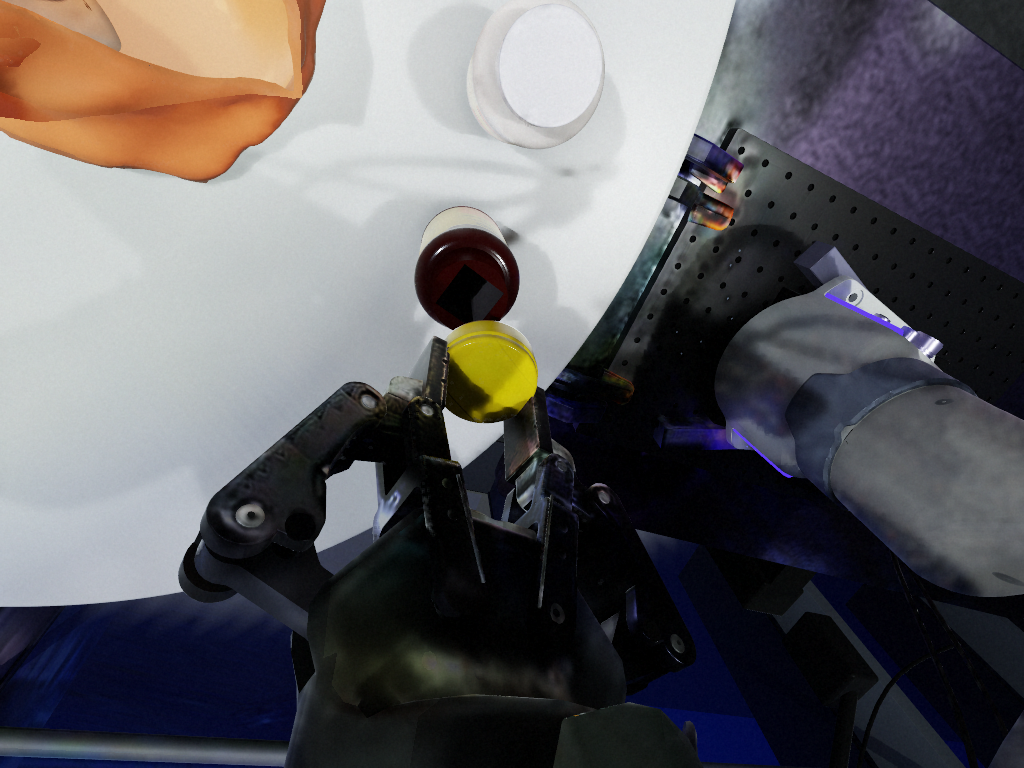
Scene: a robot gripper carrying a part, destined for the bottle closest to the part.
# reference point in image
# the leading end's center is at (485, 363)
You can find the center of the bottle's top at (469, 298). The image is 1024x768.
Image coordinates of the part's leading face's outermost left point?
(437, 369)

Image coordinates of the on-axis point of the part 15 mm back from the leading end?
(486, 384)

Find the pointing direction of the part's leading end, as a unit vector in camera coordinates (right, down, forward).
[-0.06, -0.56, 0.83]

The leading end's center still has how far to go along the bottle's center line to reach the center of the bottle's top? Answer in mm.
23.0 mm

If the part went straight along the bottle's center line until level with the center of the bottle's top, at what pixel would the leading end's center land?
(482, 342)

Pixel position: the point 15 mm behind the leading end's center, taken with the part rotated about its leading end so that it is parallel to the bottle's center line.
(488, 380)

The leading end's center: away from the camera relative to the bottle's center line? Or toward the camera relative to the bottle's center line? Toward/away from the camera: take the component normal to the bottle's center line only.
Away

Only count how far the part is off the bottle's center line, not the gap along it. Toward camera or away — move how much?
21.1 mm toward the camera.

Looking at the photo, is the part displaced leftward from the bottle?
No

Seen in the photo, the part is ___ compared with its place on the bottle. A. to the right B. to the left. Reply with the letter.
A

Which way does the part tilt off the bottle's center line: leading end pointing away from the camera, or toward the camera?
Toward

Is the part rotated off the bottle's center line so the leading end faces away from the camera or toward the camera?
Toward
